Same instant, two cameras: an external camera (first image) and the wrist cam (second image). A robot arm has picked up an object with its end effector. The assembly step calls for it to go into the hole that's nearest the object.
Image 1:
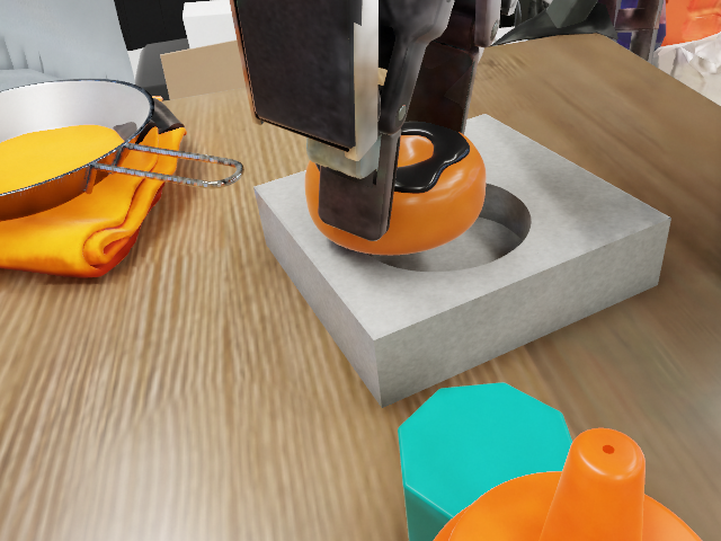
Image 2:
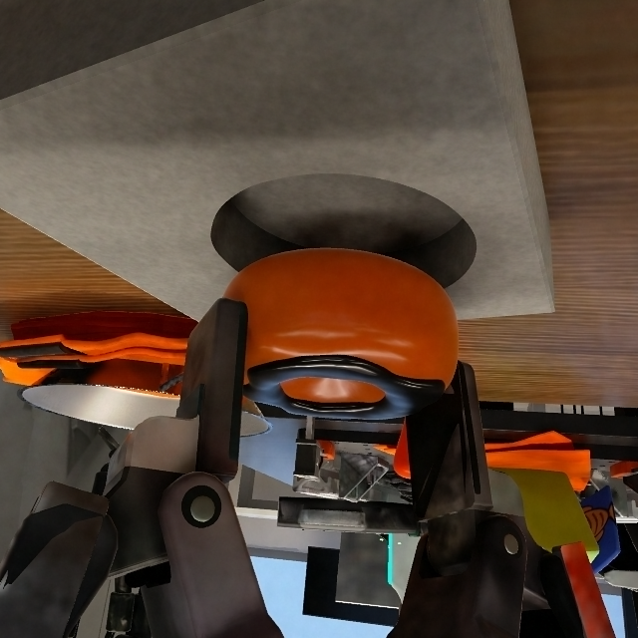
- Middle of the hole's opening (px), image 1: (440, 220)
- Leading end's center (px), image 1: (396, 213)
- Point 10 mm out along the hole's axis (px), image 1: (439, 196)
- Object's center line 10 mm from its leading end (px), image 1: (395, 189)
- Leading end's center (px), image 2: (339, 297)
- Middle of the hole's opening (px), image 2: (342, 253)
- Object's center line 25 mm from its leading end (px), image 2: (332, 391)
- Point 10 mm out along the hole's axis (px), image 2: (339, 292)
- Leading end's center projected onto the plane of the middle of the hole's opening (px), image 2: (340, 281)
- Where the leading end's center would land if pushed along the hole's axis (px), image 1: (397, 224)
